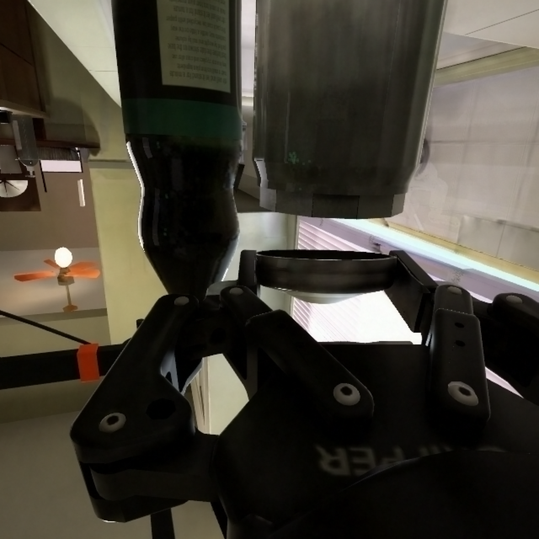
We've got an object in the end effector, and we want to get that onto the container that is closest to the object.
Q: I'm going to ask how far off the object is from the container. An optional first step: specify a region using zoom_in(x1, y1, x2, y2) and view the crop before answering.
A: zoom_in(160, 120, 440, 400)
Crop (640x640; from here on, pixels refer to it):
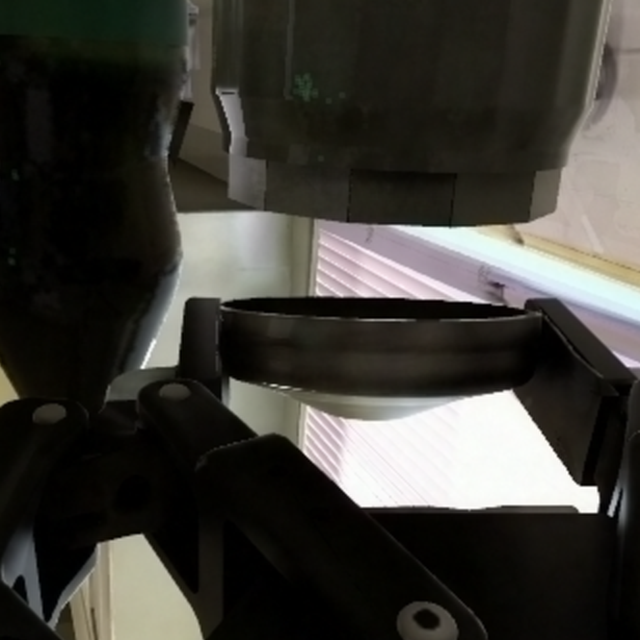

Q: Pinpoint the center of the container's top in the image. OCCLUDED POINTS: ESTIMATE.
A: (386, 200)

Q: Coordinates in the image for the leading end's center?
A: (371, 306)

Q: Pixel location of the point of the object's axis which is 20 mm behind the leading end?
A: (367, 400)

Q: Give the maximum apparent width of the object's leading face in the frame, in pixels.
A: 333 px

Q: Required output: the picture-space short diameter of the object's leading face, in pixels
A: 24 px

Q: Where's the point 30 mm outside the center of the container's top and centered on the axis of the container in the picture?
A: (372, 346)

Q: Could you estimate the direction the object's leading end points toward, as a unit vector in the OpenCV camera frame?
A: [0.02, -0.99, -0.12]

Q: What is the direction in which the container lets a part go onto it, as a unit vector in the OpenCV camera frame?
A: [0.04, -0.94, -0.33]

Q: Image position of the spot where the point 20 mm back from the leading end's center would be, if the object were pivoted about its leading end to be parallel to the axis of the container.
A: (362, 394)

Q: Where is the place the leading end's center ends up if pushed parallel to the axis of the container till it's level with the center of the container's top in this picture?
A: (381, 195)

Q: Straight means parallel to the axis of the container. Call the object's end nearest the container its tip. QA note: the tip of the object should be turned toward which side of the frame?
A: Right

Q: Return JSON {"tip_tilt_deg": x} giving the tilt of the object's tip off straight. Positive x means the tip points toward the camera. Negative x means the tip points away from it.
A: {"tip_tilt_deg": -12}

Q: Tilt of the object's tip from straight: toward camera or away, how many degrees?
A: Away, 12°

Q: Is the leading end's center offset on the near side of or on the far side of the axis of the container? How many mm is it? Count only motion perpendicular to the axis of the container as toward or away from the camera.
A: Can't tell exactly from this view: somewhere between 2 mm to the far side and 13 mm to the far side. A closer look or another angle would help.
